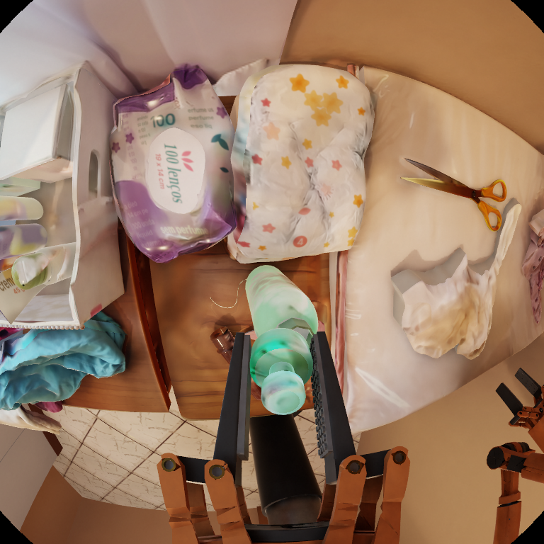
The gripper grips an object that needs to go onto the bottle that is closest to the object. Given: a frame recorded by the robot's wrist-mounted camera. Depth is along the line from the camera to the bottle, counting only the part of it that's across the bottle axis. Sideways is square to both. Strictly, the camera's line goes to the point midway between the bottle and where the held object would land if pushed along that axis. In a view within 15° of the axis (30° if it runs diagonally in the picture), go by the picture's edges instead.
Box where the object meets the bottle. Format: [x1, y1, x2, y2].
[170, 260, 330, 420]
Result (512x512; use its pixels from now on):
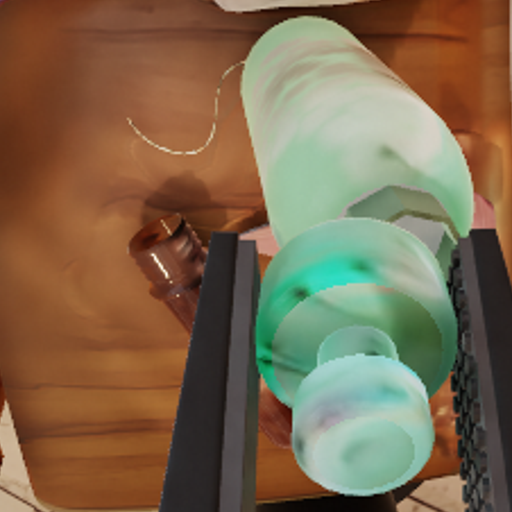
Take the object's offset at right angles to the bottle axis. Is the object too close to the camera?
Yes.
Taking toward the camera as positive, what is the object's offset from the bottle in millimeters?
14.7 mm
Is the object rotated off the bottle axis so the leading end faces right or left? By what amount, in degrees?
9 deg right
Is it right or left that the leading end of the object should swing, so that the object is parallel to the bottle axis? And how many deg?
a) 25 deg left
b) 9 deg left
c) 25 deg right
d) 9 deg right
b
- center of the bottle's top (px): (408, 266)
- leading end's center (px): (353, 299)
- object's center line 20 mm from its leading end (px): (357, 363)
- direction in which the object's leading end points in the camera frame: [-0.01, -0.21, 0.98]
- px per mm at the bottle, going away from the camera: 3.9
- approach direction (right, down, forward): [-0.16, -0.19, 0.97]
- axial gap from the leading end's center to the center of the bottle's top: 2.63 cm
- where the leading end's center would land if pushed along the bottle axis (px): (329, 238)
